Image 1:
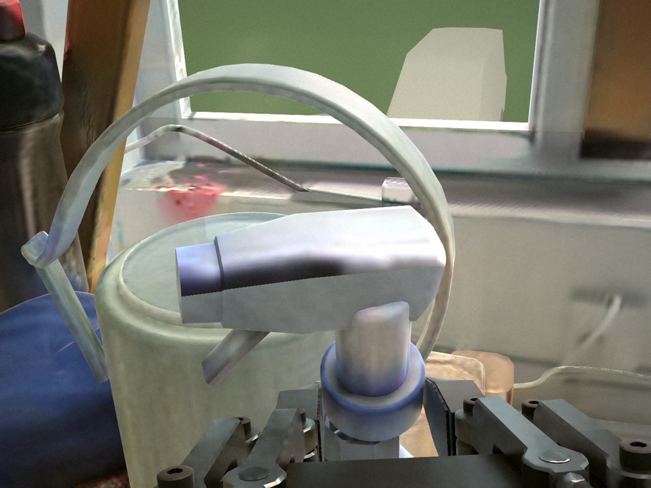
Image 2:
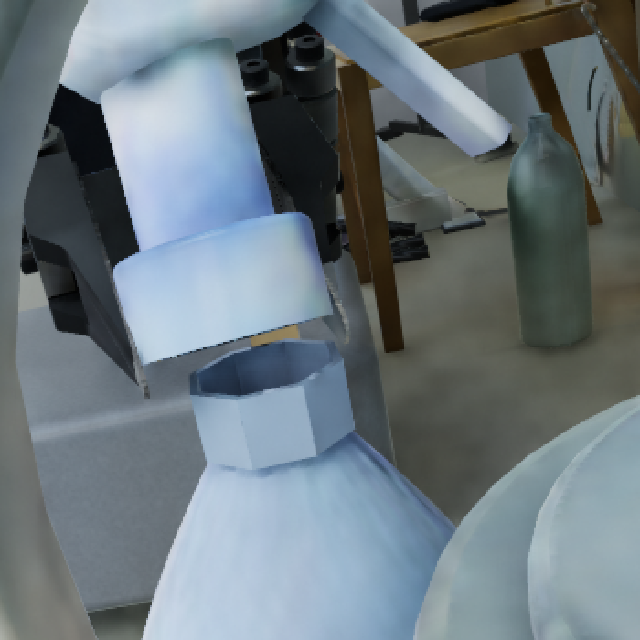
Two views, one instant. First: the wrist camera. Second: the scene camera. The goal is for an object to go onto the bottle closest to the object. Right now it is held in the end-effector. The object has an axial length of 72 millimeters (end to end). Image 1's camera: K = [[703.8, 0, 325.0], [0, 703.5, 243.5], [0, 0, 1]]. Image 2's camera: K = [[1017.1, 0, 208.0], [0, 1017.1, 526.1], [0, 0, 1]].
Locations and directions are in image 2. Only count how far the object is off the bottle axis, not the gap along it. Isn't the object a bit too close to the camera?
Yes
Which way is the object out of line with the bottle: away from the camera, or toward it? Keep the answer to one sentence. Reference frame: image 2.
It is out of line toward the camera.
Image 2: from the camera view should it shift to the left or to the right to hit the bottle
to the right
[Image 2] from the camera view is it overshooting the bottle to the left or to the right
to the left
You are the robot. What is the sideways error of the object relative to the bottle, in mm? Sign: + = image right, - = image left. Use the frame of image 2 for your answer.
-3.5 mm
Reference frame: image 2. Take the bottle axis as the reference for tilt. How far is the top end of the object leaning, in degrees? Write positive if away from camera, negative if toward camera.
+17.4°
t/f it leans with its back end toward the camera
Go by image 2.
false
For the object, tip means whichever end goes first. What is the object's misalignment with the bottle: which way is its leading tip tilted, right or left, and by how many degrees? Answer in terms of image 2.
Right, 1.7 degrees
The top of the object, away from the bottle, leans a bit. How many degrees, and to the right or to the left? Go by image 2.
1.7° to the left
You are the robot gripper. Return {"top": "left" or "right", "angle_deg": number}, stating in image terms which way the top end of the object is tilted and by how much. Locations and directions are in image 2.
{"top": "left", "angle_deg": 1.7}
